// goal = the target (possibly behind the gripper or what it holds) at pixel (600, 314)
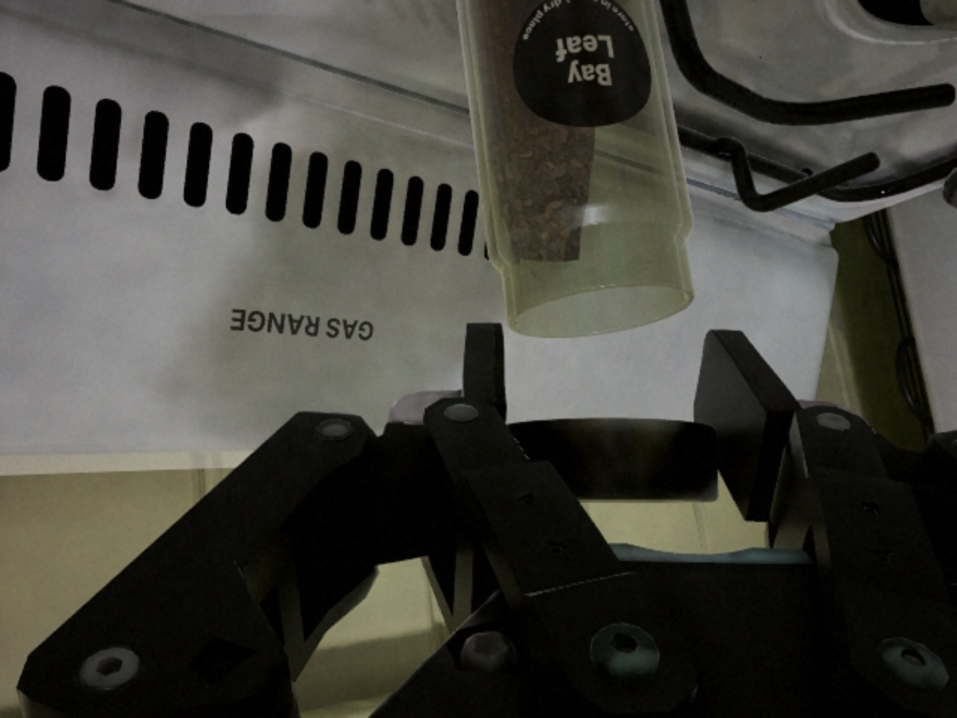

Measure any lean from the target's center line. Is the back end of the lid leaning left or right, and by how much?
Left, 7.3°
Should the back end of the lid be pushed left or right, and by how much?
Right, 7.3°
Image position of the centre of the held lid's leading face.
(601, 429)
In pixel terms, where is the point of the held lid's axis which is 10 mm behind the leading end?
(602, 480)
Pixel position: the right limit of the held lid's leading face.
(715, 428)
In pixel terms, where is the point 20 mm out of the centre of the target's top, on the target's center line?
(615, 411)
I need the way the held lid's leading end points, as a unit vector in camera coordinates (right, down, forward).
[0.01, -0.98, 0.18]
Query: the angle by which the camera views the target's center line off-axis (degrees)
76.3
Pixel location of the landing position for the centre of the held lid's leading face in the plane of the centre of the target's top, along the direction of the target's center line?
(585, 317)
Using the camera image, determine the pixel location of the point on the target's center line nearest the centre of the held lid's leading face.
(617, 427)
